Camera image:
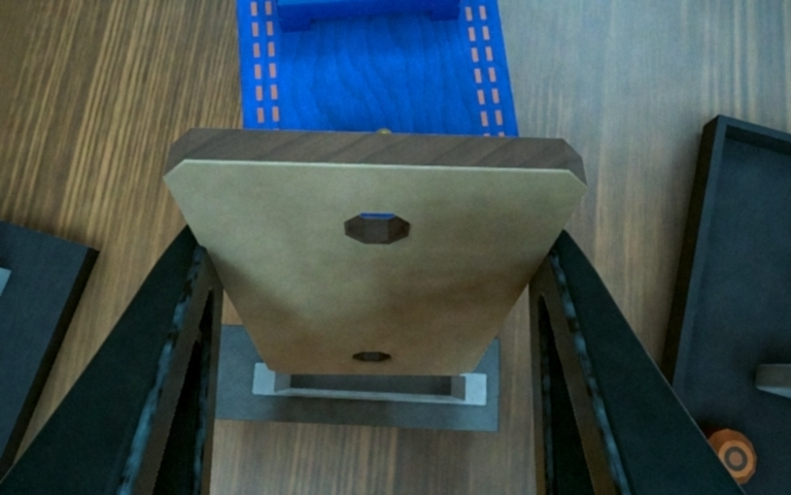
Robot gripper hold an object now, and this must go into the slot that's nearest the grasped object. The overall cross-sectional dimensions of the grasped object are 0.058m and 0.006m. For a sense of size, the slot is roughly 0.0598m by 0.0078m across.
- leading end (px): (371, 364)
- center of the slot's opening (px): (370, 383)
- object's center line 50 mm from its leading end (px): (373, 299)
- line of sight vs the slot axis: 1.7 degrees
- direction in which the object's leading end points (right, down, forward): [-0.05, 0.46, 0.88]
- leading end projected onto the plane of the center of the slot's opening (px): (371, 365)
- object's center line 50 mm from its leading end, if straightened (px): (369, 363)
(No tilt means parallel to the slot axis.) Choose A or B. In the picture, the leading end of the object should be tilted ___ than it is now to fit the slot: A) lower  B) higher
B
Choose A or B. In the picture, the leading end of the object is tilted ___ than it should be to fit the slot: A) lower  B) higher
A
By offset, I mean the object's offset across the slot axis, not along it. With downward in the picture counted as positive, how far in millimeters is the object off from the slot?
-6 mm
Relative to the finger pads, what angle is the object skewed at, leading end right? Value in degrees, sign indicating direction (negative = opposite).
-0.3
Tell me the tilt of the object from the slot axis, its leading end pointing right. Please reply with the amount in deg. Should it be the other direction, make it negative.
-0.8
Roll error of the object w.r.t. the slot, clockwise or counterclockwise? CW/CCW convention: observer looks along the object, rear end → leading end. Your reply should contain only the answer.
counterclockwise
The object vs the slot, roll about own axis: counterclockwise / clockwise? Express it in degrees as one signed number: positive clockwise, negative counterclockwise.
-2.2
